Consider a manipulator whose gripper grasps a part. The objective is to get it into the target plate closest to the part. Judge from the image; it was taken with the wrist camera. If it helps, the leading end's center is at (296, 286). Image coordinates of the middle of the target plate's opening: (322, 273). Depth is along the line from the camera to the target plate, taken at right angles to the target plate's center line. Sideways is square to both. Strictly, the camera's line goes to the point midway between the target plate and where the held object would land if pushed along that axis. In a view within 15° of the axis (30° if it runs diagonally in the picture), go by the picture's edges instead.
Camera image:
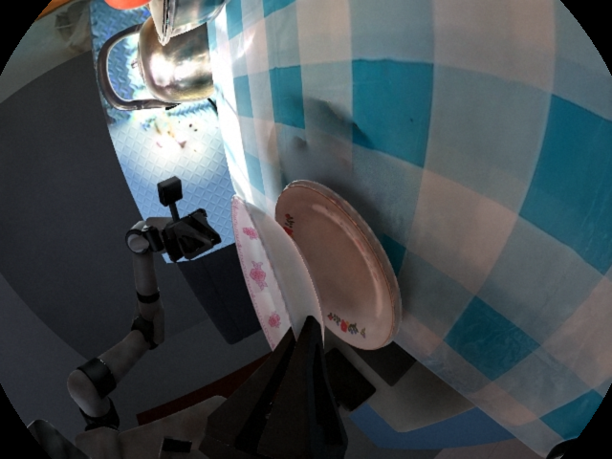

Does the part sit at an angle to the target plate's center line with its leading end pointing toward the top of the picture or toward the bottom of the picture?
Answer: Down

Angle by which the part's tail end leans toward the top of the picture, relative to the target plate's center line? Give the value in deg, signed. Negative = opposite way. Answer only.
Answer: 10

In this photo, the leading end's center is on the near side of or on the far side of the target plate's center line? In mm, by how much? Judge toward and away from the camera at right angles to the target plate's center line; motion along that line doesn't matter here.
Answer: Hard to tell from this view: probably between 4.0 mm to the near side and 6.0 mm to the far side. A closer look or another angle would help.

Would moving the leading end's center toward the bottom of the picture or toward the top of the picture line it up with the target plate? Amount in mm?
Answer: 1.0 mm down

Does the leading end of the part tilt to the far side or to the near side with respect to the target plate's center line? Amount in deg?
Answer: 0 degrees

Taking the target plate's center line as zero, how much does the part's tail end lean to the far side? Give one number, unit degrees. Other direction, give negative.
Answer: 0
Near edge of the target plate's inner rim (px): (367, 246)
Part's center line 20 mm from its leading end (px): (275, 294)
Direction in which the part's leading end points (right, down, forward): [0.89, -0.25, 0.38]
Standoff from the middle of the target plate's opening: 28.1 mm
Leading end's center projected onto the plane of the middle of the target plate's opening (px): (321, 272)
